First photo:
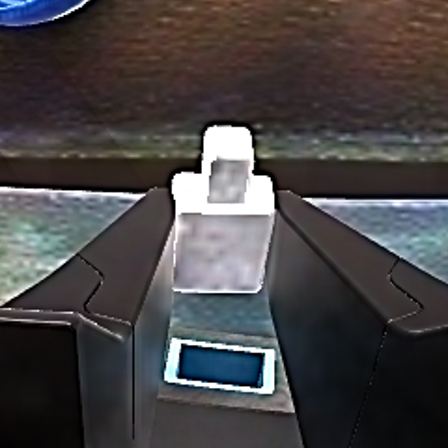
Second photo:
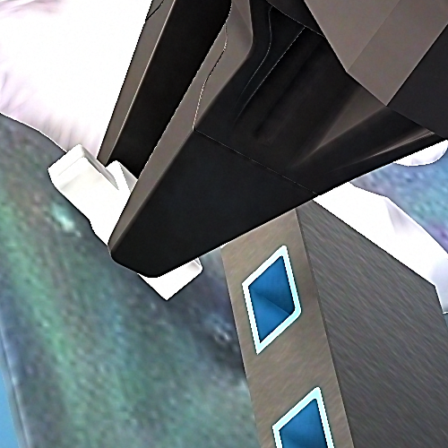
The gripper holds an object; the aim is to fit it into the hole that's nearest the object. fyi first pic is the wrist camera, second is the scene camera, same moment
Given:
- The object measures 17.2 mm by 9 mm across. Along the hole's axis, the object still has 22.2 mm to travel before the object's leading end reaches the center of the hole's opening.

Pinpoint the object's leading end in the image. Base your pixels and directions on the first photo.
x=214, y=275

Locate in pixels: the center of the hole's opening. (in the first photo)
x=221, y=365

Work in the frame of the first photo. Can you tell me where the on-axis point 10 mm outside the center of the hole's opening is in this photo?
x=226, y=333

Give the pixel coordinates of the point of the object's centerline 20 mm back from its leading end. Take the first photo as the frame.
x=223, y=199

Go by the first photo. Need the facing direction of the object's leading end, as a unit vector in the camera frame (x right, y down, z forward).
[-0.02, 0.79, 0.61]

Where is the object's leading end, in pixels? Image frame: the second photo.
x=177, y=263

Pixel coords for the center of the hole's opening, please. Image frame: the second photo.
x=271, y=298

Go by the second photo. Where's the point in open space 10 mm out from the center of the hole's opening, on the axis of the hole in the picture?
x=233, y=272

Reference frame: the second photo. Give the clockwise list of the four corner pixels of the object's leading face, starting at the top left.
x=150, y=255, x=186, y=225, x=205, y=272, x=168, y=302

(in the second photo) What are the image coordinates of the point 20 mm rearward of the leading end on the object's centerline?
x=110, y=199

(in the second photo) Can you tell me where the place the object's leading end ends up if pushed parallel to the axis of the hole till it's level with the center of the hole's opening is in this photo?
x=262, y=320

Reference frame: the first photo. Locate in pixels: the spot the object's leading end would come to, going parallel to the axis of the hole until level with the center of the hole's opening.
x=204, y=352

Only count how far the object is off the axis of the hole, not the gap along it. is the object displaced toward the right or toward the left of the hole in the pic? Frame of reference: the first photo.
toward the left

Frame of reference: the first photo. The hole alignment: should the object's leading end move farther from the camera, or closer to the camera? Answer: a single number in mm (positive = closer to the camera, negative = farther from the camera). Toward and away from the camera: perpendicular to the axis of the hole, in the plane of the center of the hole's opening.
3.1

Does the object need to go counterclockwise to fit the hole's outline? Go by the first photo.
No

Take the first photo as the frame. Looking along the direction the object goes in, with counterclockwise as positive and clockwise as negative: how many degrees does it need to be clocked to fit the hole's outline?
-7°

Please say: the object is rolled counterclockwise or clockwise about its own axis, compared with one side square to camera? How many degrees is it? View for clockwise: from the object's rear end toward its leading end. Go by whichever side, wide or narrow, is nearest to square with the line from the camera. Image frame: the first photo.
7° counterclockwise

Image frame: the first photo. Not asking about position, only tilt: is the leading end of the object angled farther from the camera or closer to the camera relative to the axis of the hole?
Farther
